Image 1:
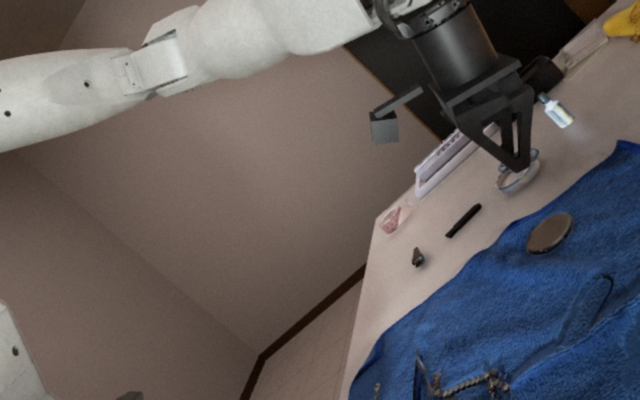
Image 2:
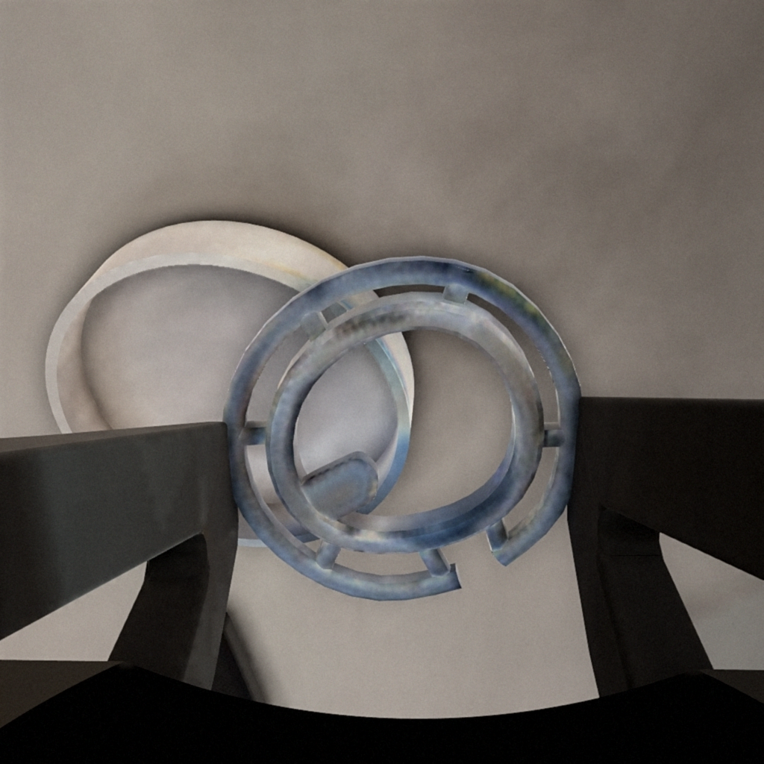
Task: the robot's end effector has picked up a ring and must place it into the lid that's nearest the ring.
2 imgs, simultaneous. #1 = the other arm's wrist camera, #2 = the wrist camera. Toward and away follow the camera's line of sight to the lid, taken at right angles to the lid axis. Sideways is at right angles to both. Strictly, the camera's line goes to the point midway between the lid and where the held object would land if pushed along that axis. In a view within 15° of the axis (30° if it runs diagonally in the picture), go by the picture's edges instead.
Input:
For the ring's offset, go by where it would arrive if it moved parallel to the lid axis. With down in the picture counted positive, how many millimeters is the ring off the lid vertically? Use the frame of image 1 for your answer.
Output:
-9.8 mm
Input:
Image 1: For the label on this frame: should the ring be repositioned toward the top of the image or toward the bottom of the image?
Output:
Bottom
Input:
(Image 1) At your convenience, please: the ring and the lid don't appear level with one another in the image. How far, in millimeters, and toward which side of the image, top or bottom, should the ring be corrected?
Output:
Toward the bottom, 9.8 mm
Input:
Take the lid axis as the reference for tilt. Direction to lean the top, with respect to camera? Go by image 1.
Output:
Away from the camera.
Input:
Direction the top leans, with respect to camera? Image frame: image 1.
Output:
Toward the camera.
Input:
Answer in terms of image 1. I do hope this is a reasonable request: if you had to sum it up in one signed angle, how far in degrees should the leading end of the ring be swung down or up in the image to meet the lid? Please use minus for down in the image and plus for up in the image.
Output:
+14°
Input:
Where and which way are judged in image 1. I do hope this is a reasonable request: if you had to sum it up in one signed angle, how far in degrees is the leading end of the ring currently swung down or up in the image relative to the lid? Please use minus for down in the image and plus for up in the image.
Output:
-14°
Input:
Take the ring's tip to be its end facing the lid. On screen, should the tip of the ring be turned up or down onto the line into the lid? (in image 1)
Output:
up
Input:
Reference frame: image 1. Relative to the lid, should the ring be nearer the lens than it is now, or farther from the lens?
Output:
Farther
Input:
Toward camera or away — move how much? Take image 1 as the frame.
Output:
24.8 mm away from the camera.
